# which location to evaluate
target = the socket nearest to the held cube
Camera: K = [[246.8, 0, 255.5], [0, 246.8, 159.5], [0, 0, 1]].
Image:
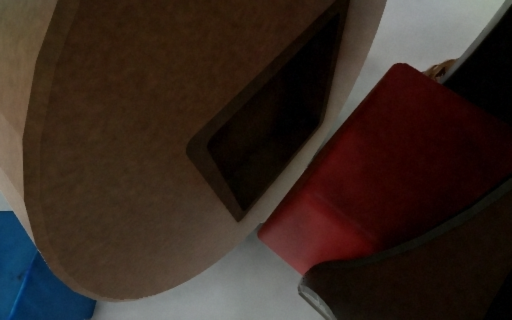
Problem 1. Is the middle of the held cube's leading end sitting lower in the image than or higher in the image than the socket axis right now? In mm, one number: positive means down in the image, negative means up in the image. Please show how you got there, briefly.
Leading end at (316, 158), socket at (283, 130)
Gap along the axis ≈ 14.8 mm
Pushed straight in, it lands at (278, 135)
Its miss has a component of 6.7 px down in the image
Scale that way ≈ 3.06 px/mm
Offset = 6.7 / 3.06 = 2.2 mm
So: +2.2

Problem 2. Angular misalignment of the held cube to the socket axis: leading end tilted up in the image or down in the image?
Up

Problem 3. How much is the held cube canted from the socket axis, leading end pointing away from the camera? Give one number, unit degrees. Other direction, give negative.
-12

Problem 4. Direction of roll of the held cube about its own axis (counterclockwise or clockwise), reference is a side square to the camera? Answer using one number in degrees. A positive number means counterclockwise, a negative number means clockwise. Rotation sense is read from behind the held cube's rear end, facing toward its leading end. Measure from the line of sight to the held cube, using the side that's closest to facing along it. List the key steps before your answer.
Across its leading end, its midline runs from (269, 220) to (351, 112)
Square to the camera, that would run from (267, 219) to (370, 92)
So it's rolled about 35° clockwise
So: -35

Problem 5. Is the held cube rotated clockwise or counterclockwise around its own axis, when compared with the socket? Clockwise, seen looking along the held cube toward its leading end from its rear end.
Clockwise

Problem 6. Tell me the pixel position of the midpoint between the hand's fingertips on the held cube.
(366, 221)

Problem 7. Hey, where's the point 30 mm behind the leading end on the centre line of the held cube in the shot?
(401, 223)

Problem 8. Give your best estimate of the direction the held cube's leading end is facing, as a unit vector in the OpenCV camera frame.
[-0.77, -0.61, 0.15]

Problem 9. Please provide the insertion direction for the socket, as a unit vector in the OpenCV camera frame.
[-0.76, -0.53, 0.37]

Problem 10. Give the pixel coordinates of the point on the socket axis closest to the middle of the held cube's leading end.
(321, 153)

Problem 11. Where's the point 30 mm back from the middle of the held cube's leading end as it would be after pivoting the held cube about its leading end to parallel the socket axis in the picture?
(414, 220)
